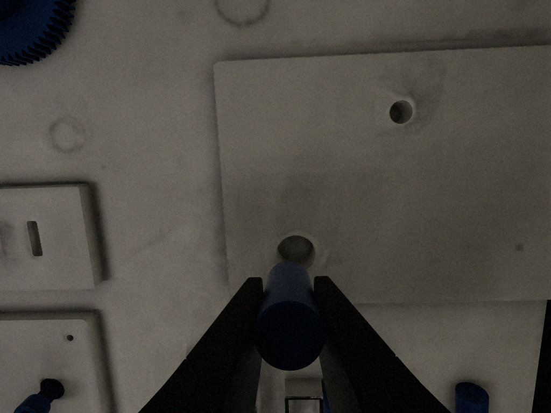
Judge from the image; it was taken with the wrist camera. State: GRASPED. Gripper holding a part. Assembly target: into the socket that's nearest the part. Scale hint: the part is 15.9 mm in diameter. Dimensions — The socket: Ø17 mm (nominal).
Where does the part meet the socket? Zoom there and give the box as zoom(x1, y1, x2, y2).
zoom(170, 163, 420, 413)
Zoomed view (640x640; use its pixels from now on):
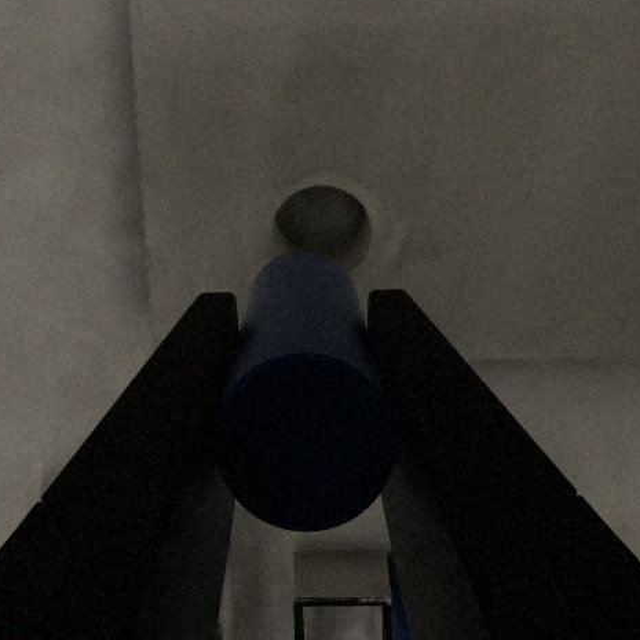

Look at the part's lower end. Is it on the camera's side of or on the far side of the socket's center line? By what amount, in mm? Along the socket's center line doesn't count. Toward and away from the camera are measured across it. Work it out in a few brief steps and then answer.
Leading end at [303, 305], socket at [321, 233]
Gap along the axis ≈ 25.3 mm
Pushed straight in, it lands at [302, 242]
Its miss has a component of 8.3 px away from the camera
Scale that way ≈ 5.48 px/mm
Offset = 8.3 / 5.48 = 1.5 mm
So: 1.5 mm to the far side

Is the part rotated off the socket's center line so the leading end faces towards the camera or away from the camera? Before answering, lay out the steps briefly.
Leading end at [303, 305]
30 mm back along its center line: [304, 373]
If it were straight, that would be at [304, 421]
The difference has a component of 45.8 px towards the camera
At about 8.29 px/mm, that's 45.8 / 8.29 = 5.5 mm
Its tail end leans asin(5.5 / 30) = 11° that way, so its leading end points away from the camera
So: Away

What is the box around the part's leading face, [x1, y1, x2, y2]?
[248, 250, 358, 359]

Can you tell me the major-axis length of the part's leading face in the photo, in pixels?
110

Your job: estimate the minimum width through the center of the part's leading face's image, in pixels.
108

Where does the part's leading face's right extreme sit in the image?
[358, 303]

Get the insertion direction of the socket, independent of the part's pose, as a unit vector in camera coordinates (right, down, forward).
[0.04, -0.21, 0.98]
